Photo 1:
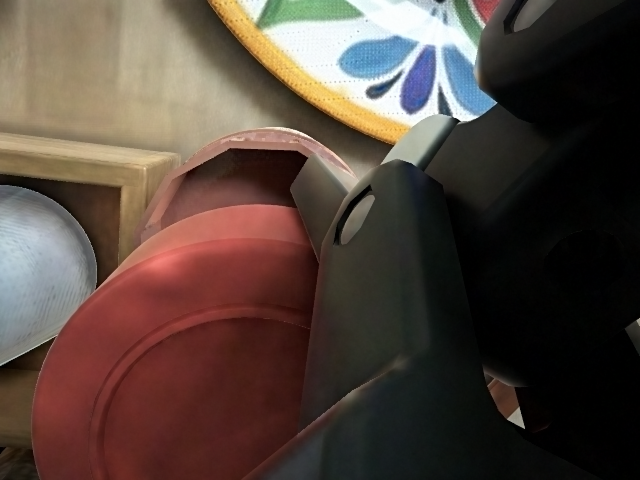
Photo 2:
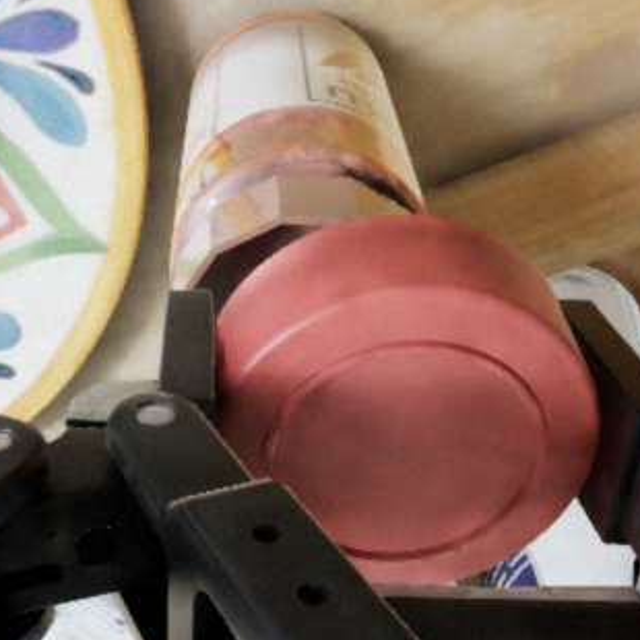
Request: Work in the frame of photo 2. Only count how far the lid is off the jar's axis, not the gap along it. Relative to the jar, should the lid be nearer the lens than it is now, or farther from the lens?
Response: Farther

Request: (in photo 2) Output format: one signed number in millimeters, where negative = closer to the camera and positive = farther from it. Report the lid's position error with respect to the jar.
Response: -5

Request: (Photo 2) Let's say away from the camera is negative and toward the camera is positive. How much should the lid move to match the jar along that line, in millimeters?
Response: -5 mm

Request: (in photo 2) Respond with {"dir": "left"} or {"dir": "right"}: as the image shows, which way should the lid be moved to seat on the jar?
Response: {"dir": "left"}

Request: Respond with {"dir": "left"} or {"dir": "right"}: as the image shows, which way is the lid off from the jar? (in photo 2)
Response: {"dir": "right"}
